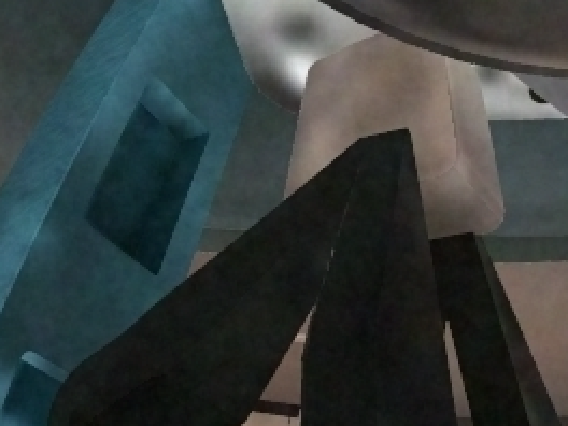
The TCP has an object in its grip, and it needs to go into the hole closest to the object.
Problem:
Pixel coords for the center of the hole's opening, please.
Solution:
[153, 170]

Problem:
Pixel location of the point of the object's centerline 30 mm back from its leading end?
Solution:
[445, 116]

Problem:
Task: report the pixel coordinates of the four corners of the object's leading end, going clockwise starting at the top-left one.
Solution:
[305, 64], [356, 119], [341, 258], [277, 208]

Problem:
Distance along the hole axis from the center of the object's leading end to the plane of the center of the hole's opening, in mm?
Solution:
40 mm

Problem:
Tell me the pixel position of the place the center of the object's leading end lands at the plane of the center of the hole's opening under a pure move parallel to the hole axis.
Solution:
[193, 188]

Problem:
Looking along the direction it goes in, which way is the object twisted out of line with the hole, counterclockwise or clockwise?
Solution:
It's twisted 2° counterclockwise out of line.

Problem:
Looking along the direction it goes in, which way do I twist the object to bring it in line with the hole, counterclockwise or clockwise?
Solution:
Twist it 2° clockwise.

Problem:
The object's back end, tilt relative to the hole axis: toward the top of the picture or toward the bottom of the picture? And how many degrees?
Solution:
Up, 4 degrees

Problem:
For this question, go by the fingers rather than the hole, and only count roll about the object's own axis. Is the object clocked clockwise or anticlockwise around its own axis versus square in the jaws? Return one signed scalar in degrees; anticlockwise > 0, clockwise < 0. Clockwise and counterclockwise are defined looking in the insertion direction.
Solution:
1

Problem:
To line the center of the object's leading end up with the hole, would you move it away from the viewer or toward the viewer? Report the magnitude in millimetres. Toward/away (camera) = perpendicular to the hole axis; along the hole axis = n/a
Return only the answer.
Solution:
Toward, 12 mm

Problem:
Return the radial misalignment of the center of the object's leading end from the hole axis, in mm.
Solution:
14 mm
